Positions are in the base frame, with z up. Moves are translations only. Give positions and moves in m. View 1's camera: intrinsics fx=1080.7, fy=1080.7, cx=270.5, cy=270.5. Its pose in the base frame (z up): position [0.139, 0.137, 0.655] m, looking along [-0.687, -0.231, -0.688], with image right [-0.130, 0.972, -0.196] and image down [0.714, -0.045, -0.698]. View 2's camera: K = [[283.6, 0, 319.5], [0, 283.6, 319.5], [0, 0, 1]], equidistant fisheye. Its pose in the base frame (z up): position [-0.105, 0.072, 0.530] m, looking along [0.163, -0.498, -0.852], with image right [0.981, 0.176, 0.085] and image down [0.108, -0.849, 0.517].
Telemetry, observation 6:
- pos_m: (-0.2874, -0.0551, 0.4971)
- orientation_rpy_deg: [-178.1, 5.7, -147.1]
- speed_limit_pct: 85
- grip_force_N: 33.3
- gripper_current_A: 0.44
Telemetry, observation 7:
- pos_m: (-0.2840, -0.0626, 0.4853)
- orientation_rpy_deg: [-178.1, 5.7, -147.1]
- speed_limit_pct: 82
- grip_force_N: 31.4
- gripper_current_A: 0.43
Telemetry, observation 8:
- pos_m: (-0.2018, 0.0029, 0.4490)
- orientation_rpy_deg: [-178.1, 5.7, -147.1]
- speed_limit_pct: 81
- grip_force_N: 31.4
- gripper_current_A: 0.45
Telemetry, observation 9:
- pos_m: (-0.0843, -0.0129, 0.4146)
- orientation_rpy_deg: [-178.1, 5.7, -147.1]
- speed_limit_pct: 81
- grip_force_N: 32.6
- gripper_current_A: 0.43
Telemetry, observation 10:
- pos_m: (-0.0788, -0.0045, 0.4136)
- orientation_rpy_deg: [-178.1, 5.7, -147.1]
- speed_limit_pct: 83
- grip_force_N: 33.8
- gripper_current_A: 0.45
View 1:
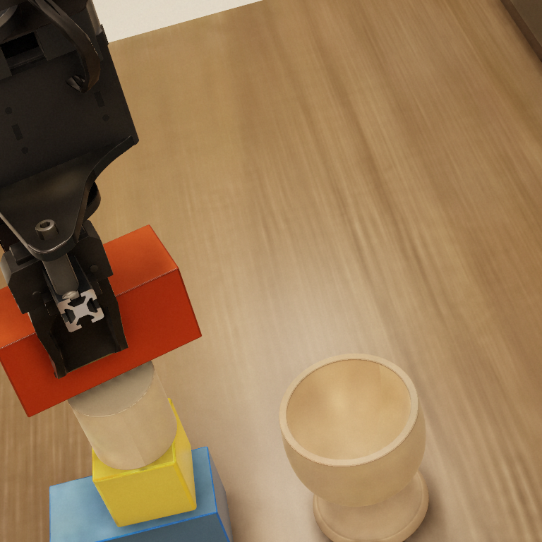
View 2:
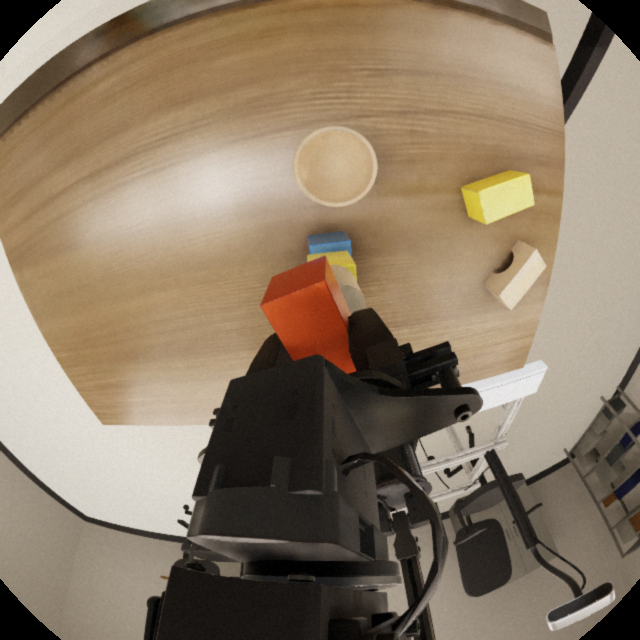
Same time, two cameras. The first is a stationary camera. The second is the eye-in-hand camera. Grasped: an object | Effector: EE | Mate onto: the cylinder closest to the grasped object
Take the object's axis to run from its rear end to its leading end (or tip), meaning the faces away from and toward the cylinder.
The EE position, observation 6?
(-0.2874, -0.0551, 0.4971)
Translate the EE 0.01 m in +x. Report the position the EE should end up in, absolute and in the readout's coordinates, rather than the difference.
(-0.0688, -0.0045, 0.4136)
